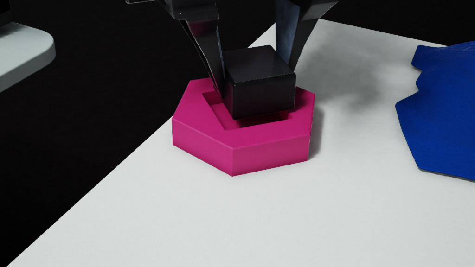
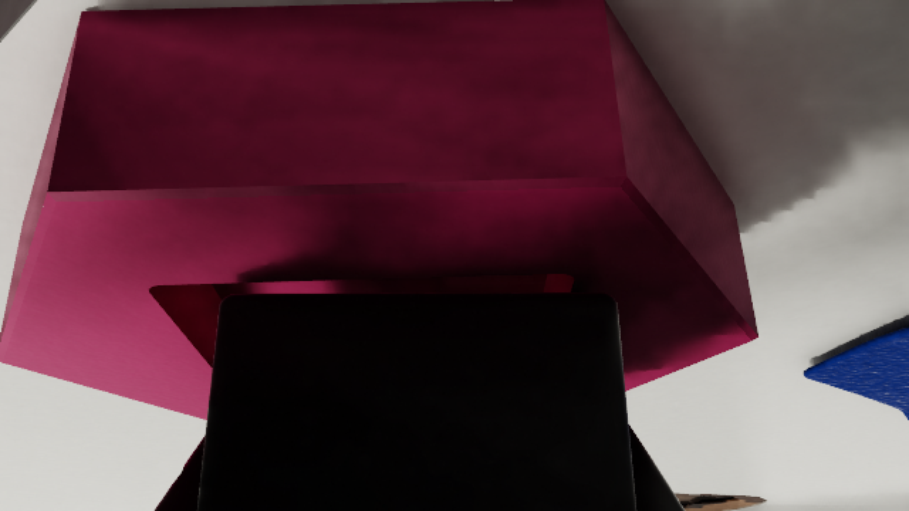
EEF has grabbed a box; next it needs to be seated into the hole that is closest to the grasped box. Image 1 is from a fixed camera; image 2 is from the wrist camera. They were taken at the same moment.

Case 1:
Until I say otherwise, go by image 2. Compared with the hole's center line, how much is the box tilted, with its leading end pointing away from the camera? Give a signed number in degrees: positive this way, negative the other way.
-1

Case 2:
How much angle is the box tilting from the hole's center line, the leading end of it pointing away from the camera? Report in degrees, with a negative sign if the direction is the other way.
-1

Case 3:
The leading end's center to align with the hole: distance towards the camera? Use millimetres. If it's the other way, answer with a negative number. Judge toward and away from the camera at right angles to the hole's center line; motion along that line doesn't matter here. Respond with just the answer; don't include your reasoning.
-5.2

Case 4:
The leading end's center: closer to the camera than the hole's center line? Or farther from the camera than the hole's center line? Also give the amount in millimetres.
5.2 mm closer

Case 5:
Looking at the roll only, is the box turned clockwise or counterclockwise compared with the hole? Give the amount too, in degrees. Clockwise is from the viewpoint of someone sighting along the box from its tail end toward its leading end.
1 degree clockwise

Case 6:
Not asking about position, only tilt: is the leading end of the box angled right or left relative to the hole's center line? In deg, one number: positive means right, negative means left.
+1
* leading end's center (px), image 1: (252, 98)
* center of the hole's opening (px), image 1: (246, 105)
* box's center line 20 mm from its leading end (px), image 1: (253, 75)
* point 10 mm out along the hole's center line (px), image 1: (246, 93)
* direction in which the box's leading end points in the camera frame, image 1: [-0.01, 0.82, 0.58]
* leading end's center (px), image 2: (422, 352)
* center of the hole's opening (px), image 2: (378, 351)
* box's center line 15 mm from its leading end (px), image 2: (422, 456)
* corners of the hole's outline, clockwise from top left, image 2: (143, 285), (576, 273), (538, 397), (243, 405)
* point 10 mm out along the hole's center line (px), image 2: (378, 416)
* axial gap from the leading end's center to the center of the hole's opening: 2.0 mm
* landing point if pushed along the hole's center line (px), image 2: (422, 339)
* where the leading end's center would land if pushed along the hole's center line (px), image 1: (252, 100)
